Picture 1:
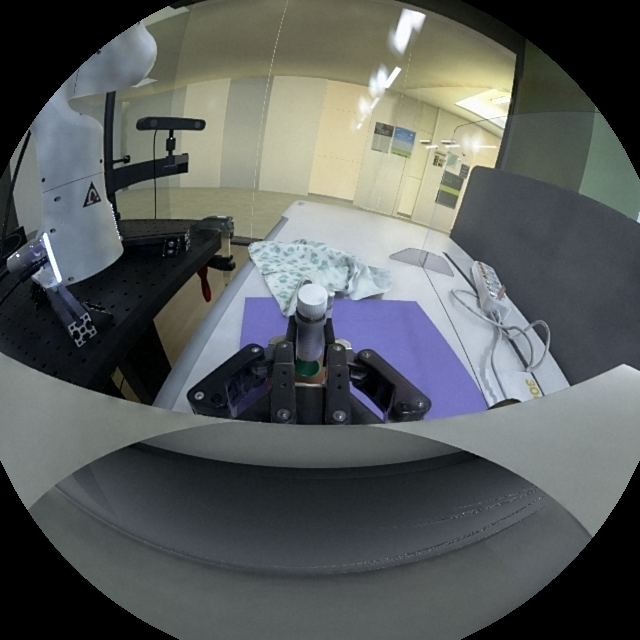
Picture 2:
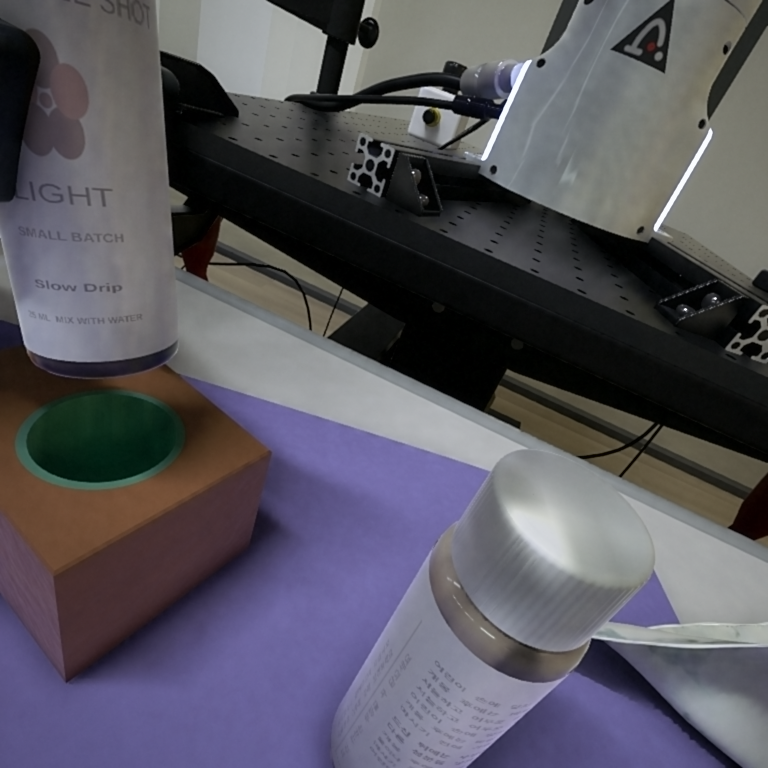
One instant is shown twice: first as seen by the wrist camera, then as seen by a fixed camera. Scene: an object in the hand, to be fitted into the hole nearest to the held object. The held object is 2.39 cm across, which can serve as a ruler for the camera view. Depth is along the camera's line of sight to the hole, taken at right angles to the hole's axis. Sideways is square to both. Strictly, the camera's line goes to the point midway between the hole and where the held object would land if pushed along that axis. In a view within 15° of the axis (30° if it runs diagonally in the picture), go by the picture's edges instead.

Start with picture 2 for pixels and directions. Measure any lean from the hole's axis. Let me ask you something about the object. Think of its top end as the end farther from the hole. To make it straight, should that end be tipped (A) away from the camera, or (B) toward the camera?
B
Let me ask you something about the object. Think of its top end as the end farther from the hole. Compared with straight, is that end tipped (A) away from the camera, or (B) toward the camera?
A
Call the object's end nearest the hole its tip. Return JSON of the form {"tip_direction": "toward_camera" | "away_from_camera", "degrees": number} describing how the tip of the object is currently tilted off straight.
{"tip_direction": "toward_camera", "degrees": 12}
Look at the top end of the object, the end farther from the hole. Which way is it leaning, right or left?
Left
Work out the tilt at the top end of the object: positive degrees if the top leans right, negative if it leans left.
-6°
